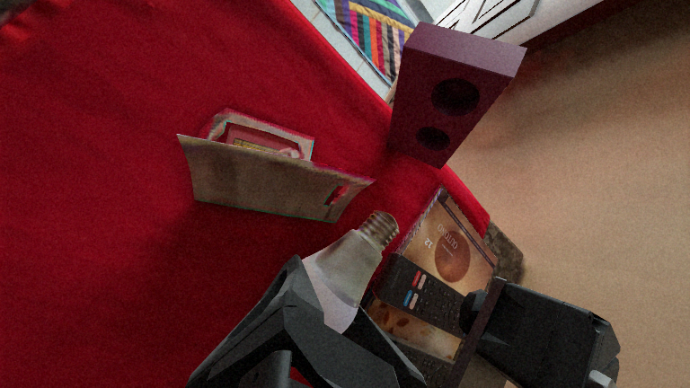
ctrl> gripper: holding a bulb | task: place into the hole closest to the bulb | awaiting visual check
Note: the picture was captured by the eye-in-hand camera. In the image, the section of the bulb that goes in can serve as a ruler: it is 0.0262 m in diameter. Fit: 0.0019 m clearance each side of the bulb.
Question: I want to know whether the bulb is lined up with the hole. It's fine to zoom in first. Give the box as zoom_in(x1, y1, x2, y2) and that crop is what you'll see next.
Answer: zoom_in(160, 30, 500, 370)
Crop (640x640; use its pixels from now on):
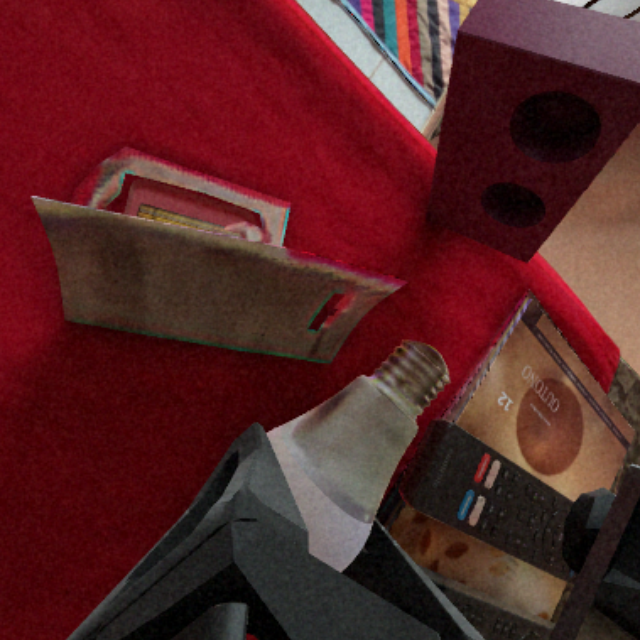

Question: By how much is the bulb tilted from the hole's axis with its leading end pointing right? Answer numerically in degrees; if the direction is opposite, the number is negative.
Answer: 14

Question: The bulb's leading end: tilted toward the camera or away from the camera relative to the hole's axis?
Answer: Toward

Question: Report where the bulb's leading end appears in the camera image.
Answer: (434, 350)

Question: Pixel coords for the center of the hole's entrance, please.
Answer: (511, 206)

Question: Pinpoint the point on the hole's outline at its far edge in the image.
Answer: (502, 223)

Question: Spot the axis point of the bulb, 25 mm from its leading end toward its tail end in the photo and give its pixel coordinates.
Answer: (395, 394)

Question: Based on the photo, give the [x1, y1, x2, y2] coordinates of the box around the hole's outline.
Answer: [480, 182, 545, 227]

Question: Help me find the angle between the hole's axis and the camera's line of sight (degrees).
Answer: 53 deg

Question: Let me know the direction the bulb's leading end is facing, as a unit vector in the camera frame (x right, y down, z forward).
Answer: [0.68, -0.72, 0.09]

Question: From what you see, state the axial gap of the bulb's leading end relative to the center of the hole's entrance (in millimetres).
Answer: 79.8 mm

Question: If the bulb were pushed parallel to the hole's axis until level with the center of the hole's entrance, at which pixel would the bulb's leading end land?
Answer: (511, 206)

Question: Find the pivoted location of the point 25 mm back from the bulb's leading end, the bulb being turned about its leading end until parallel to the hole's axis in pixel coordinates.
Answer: (407, 403)
